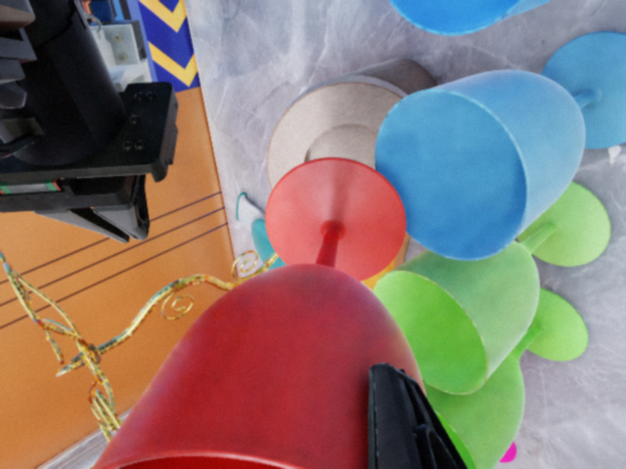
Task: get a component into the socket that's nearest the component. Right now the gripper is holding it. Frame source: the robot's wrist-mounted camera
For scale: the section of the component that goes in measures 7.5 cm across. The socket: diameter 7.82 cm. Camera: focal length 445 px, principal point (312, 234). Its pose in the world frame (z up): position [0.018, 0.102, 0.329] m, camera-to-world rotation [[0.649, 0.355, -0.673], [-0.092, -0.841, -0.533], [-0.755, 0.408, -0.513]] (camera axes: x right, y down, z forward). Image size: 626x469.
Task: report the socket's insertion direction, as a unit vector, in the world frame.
[-0.67, -0.07, -0.74]

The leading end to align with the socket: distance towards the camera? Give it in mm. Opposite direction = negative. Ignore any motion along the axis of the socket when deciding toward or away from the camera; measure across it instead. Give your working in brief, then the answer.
Leading end at (334, 224), socket at (350, 170)
Gap along the axis ≈ 136.9 mm
Pushed straight in, it lands at (348, 145)
Its miss has a component of 24.8 px closer to the camera
Scale that way ≈ 1.18 px/mm
Offset = 24.8 / 1.18 = 21.0 mm
Answer: -21.0

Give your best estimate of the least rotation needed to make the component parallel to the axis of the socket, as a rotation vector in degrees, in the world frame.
[1, 1, -1]

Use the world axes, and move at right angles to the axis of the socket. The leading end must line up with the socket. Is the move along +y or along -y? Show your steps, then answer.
Move right ≈ 4.7 mm, along [0.73, -0.20, -0.65]
Move farther from the camera ≈ 21.0 mm, along [-0.10, -0.98, 0.18]
y: 4.7 × -0.2 + 21.0 × -0.98 = -21.5 mm
Answer: -y
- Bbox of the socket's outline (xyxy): [303, 123, 398, 213]
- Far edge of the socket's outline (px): (343, 212)
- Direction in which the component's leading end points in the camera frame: [0.14, -0.47, 0.87]
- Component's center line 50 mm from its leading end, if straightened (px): (324, 277)
